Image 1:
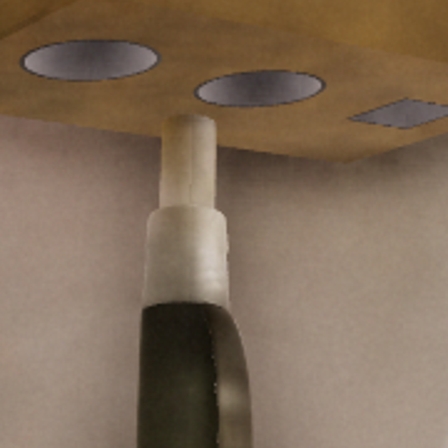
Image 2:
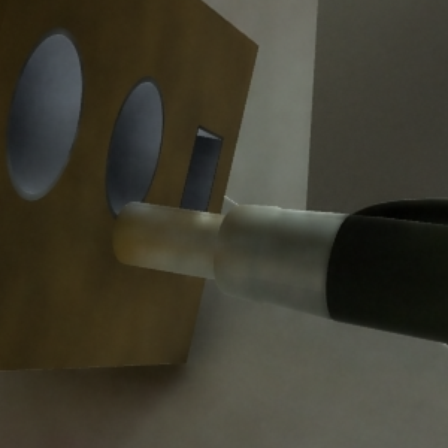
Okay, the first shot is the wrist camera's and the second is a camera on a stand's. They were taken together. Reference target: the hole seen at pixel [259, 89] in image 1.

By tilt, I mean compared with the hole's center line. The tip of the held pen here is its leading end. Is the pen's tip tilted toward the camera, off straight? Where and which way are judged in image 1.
No.
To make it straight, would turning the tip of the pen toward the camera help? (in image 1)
Yes
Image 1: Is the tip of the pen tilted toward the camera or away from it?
away
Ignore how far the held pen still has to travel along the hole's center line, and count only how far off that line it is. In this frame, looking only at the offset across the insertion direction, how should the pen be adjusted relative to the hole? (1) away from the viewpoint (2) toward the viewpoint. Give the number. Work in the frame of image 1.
2
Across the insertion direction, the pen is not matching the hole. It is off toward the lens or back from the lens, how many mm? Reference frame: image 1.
Back from the lens, 4.0 mm.
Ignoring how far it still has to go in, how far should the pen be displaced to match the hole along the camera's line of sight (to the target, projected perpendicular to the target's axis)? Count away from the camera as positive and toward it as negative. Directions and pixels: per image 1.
-4.0 mm
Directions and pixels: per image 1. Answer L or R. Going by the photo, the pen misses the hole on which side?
L
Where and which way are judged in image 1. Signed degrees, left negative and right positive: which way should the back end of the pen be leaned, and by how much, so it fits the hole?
+3°
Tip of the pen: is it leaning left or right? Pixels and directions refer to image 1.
Right.
